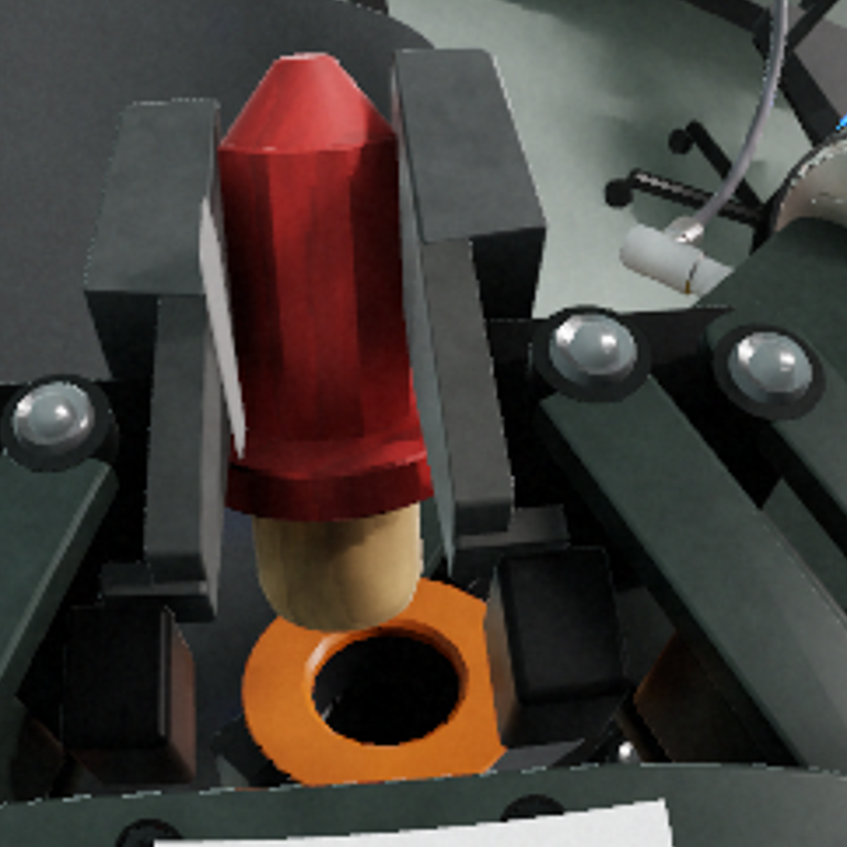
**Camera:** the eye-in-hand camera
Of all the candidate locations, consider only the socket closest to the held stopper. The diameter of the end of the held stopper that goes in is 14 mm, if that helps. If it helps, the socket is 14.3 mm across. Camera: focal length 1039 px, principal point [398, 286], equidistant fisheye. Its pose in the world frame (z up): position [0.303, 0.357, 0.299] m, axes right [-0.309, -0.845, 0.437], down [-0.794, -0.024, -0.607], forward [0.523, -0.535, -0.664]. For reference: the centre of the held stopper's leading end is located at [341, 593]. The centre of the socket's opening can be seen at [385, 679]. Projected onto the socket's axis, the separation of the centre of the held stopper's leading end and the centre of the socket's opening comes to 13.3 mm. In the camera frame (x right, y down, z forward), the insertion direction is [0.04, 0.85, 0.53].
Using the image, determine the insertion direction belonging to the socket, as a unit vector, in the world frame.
[-0.41, -0.34, -0.85]

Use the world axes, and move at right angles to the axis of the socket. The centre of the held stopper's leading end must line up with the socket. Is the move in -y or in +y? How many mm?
-y, 2.7 mm

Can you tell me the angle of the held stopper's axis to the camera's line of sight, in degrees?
56.3°

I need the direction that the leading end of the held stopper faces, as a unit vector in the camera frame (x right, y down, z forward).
[0.04, 0.95, 0.29]

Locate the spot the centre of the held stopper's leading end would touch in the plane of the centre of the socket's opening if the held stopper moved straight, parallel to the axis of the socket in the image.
[352, 682]

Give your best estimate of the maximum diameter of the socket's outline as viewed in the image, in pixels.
155 px

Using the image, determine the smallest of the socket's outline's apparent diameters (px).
121 px

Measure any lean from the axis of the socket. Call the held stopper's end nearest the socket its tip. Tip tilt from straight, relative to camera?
14.8° toward the camera.

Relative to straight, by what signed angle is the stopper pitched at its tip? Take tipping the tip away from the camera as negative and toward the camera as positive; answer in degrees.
+14.8°

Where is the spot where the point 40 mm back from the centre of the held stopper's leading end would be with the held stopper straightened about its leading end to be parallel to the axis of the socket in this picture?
[296, 173]

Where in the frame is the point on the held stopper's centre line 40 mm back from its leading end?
[307, 129]

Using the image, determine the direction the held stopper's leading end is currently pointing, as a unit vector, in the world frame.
[-0.62, -0.22, -0.76]
